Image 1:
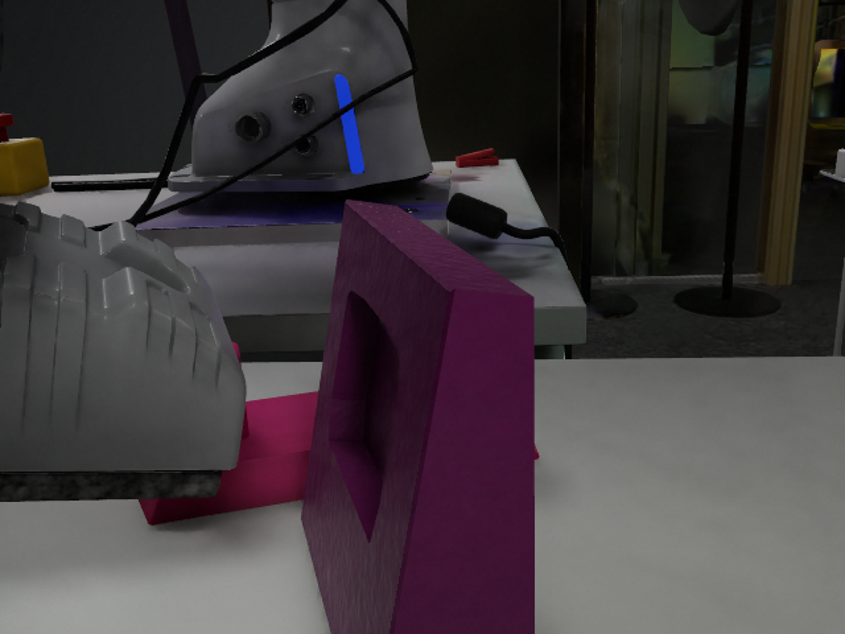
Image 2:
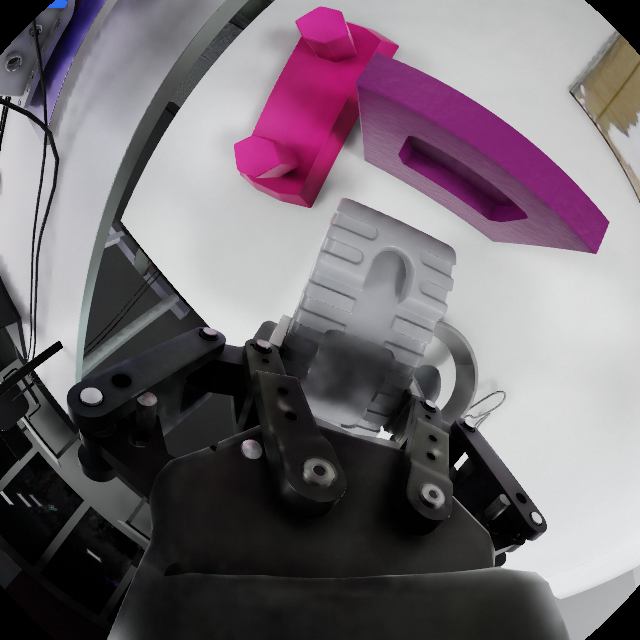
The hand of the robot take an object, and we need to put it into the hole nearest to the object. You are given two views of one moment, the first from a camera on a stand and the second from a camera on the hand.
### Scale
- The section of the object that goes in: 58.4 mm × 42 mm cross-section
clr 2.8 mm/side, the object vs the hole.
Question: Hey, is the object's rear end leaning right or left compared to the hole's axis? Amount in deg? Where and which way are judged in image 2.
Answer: 7° right
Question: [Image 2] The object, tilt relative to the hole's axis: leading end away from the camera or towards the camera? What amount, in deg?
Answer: 0°
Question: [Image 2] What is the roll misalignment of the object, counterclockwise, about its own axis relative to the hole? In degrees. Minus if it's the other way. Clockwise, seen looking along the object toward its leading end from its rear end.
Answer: -7
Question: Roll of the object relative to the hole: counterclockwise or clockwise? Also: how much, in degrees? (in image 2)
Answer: 7° clockwise
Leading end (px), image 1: (226, 370)
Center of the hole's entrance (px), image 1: (359, 399)
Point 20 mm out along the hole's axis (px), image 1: (280, 395)
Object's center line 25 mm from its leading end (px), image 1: (125, 365)
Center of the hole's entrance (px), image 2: (459, 183)
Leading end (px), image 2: (398, 221)
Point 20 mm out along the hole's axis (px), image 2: (440, 217)
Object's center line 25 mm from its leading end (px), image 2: (377, 270)
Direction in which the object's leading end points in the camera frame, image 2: [0.37, -0.88, -0.31]
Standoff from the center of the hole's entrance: 0.0323 m
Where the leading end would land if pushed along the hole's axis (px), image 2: (430, 164)
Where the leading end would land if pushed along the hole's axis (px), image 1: (347, 377)
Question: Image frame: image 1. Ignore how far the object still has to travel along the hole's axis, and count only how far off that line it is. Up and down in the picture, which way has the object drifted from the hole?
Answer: Up
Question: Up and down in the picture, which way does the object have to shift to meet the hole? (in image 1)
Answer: Down
